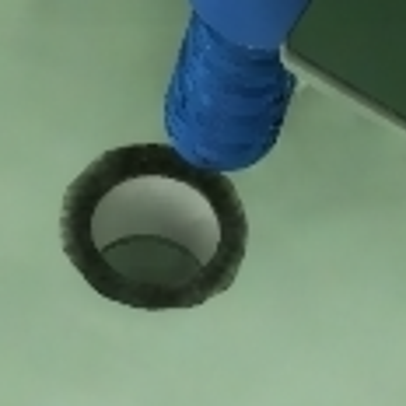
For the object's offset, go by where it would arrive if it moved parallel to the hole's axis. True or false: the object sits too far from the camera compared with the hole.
True

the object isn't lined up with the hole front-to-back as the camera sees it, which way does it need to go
forward, toward the camera

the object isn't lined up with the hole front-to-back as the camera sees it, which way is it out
back, away from the camera

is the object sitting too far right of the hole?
yes

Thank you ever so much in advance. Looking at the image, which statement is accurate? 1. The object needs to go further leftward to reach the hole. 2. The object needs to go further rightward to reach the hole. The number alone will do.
1

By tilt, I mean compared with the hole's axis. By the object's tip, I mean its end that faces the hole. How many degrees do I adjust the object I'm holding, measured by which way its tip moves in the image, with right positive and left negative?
4.4°

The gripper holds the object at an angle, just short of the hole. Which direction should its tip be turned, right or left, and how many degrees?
Right, 4.4 degrees
